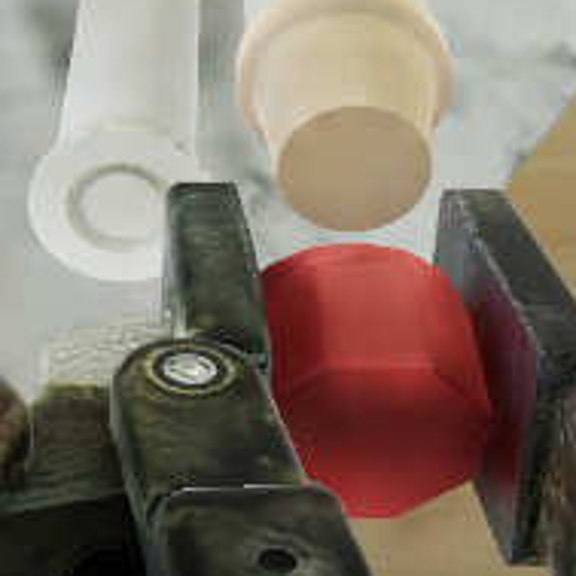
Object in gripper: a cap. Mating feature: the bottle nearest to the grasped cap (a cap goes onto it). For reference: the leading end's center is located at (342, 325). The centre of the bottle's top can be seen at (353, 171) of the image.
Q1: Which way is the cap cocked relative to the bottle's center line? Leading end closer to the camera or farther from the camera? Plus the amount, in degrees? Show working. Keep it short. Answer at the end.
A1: Leading end at (342, 325)
10 mm back along its center line: (355, 406)
If it were straight, that would be at (349, 395)
The difference has a component of 12.5 px farther from the camera
At about 7.89 px/mm, that's 12.5 / 7.89 = 1.6 mm
Its rear end leans asin(1.6 / 10) = 9° that way, so its leading end points closer to the camera
So: 9 degrees closer
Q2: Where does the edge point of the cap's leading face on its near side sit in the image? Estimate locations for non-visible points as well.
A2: (333, 242)
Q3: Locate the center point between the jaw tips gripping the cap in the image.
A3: (325, 266)
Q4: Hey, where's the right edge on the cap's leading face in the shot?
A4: (463, 309)
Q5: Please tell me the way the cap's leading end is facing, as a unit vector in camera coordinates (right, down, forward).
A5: [-0.03, -0.66, 0.75]
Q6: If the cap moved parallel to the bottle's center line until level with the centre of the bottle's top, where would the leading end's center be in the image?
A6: (327, 173)
